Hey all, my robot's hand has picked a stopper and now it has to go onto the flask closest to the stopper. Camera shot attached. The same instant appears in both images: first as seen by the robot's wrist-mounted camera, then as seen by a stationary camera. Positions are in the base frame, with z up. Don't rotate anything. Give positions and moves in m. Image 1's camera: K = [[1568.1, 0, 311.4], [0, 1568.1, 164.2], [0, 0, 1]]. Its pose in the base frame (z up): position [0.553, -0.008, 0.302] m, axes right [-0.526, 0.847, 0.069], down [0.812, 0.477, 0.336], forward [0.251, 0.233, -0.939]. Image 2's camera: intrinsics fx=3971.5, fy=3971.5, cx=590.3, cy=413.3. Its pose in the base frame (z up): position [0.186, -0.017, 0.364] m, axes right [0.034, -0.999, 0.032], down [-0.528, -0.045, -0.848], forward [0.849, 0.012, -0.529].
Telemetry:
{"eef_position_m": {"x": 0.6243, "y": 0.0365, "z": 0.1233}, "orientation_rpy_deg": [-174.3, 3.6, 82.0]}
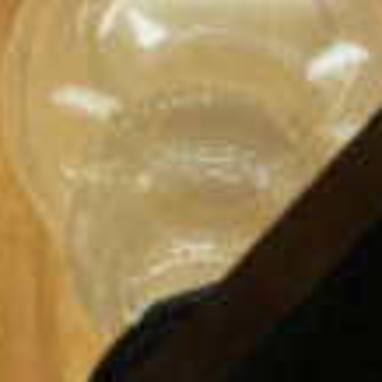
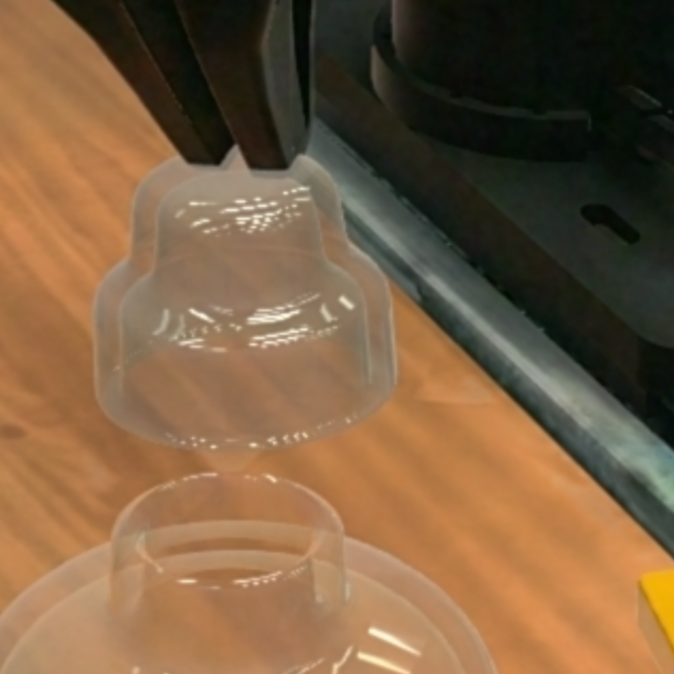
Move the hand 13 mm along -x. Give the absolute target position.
{"x": 0.6113, "y": 0.0365, "z": 0.1233}
